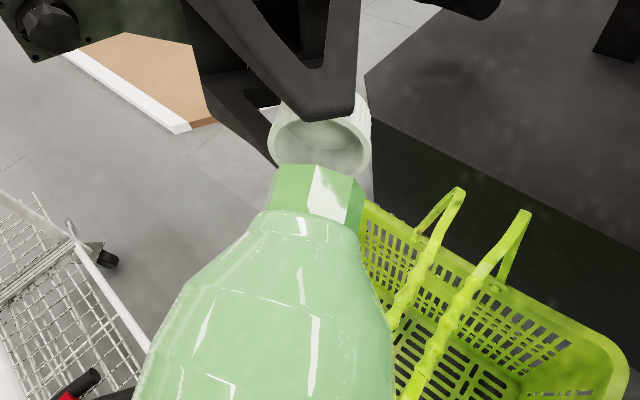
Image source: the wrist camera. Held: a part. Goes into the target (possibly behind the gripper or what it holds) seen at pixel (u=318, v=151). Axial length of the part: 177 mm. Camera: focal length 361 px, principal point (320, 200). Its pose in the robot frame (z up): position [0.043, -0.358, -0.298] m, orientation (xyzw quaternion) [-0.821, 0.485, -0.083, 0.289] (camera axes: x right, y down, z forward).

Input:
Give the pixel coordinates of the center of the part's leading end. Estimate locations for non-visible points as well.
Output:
(318, 184)
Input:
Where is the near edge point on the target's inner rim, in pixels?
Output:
(324, 118)
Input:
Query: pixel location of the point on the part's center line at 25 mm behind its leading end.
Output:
(297, 271)
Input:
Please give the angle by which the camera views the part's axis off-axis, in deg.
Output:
70
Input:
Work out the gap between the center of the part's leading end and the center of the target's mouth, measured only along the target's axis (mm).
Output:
14
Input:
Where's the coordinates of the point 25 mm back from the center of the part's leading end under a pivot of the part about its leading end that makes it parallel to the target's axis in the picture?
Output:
(305, 266)
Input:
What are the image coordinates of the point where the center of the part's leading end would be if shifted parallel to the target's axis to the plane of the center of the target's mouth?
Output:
(325, 146)
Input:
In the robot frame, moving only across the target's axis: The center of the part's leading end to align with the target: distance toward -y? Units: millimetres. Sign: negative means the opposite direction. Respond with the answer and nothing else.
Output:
-2
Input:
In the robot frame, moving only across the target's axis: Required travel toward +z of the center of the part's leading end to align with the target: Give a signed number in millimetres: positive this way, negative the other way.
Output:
-2
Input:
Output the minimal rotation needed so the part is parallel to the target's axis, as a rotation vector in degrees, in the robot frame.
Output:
[-6, 13, 8]
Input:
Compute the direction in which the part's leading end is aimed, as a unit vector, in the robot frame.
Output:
[0.93, 0.27, 0.24]
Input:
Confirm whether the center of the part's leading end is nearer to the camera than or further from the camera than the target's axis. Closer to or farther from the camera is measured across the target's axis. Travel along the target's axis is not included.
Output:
nearer
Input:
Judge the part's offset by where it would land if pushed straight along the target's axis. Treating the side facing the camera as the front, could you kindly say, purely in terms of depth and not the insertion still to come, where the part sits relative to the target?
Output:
In front of it
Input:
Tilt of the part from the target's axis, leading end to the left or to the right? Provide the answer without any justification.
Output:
right
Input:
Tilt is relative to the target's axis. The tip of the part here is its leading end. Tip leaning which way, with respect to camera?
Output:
Toward the camera.
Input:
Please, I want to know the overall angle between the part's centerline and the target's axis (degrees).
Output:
16
